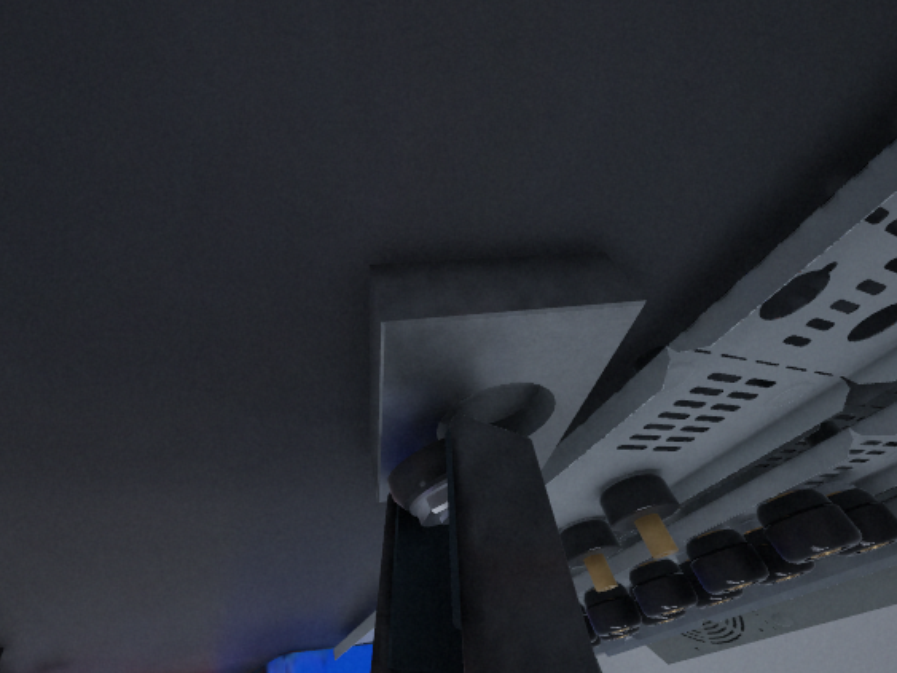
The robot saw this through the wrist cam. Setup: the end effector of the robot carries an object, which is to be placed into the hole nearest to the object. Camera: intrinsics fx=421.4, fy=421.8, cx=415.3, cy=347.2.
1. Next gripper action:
Tilt the object's tail end 10.1° left and 8.3° toward the camera, pivoting on its leading end. Shift the object 19 mm right and 4 mm toward the camera. Then guide it straight in.
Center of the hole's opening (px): (496, 421)
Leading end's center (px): (437, 461)
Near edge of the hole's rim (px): (490, 387)
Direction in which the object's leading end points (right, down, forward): [-0.39, -0.74, 0.54]
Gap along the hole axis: 4 mm
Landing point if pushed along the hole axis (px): (433, 448)
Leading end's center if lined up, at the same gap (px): (501, 434)
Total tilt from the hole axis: 13.1°
